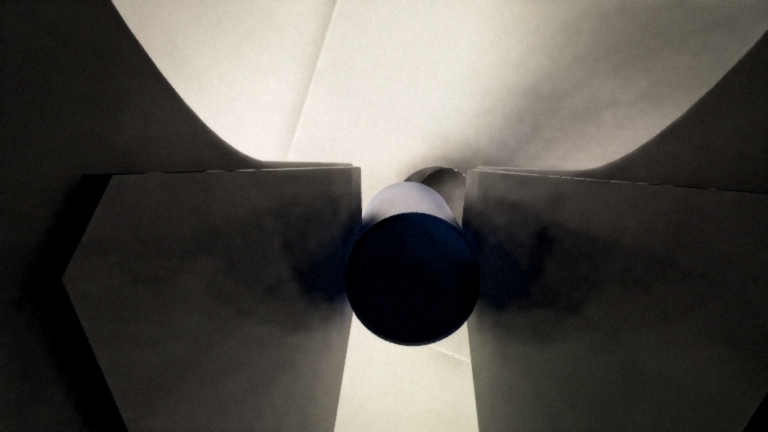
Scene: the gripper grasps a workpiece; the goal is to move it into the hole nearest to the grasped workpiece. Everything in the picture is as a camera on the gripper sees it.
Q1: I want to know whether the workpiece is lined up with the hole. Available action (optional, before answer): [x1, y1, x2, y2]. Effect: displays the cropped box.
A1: [110, 0, 540, 430]
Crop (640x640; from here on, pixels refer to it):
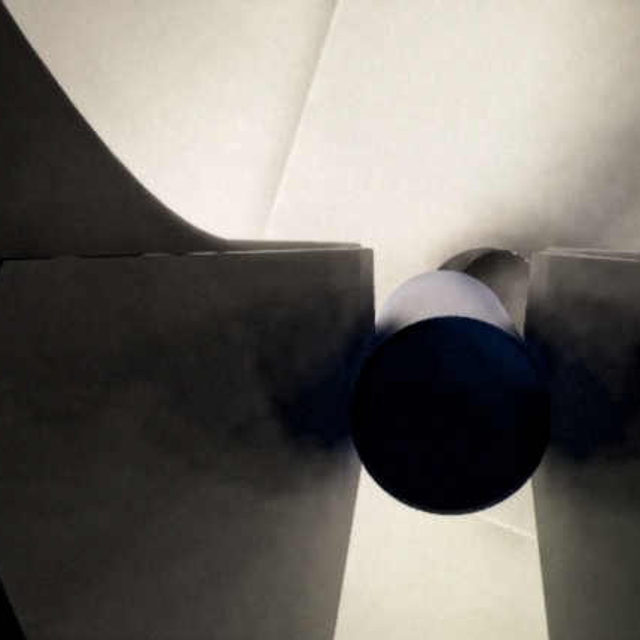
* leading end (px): (442, 337)
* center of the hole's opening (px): (486, 317)
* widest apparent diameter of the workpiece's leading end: 135 px
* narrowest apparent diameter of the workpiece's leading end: 132 px
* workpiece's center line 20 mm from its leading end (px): (445, 362)
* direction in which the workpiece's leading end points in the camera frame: [0.02, -0.12, 0.99]
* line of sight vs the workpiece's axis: 7°
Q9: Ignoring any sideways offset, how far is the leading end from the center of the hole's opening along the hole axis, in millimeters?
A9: Unclear from nearly end-on: probably 0 to 14 mm. A look from the side would settle it.
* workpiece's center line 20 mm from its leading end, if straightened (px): (392, 350)
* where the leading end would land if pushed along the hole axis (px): (451, 334)
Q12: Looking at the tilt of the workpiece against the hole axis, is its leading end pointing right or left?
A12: left
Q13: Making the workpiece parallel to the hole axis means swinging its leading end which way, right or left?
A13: right
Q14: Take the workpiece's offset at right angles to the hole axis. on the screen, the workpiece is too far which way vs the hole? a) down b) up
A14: a
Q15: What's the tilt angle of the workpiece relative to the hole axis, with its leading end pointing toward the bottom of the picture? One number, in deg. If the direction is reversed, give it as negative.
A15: -3
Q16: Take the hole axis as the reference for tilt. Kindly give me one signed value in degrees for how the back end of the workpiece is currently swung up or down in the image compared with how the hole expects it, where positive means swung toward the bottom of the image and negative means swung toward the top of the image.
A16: +3°
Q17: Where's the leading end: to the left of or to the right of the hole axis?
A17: left
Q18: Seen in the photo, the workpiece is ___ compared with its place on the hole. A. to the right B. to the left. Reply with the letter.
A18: B
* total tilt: 16°
